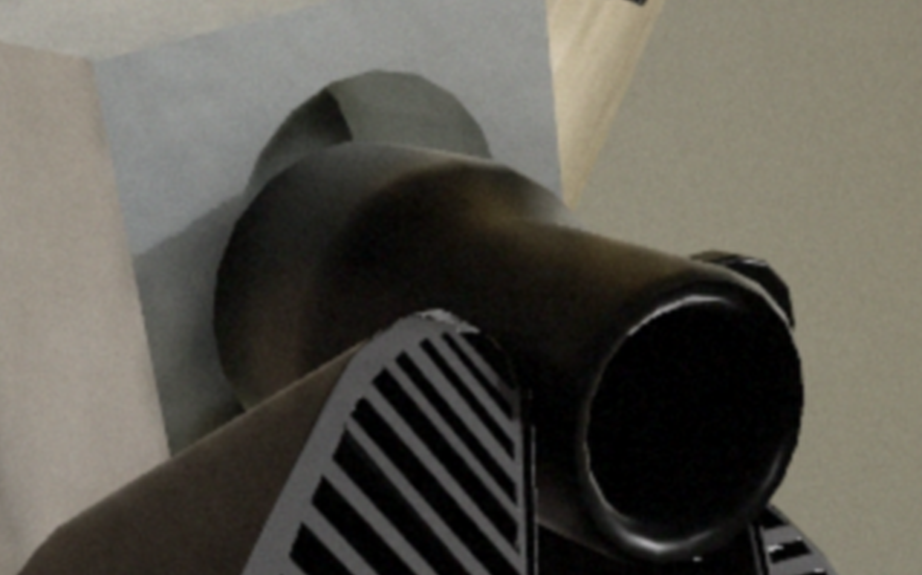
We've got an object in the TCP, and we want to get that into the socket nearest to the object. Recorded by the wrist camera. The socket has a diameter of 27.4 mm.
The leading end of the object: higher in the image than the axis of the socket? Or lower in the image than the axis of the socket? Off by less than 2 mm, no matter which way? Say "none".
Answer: Lower

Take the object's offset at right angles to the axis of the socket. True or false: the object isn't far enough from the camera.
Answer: True

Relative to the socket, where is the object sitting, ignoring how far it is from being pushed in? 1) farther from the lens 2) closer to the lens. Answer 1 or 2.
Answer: 2

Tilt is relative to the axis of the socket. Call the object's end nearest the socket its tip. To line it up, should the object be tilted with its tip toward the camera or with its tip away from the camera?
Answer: Tilt it 7° with its tip toward the camera.

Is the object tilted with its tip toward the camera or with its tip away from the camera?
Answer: It's tilted 7° with its tip away from the camera.

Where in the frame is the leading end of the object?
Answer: [359, 300]

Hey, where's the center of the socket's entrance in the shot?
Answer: [375, 235]

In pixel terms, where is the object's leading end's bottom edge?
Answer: [309, 452]

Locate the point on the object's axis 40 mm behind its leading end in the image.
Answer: [680, 418]

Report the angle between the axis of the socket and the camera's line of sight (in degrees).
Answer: 38 degrees

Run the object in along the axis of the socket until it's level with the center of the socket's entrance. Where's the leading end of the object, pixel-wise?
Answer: [342, 294]

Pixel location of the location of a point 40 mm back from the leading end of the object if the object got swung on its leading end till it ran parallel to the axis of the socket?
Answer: [736, 439]
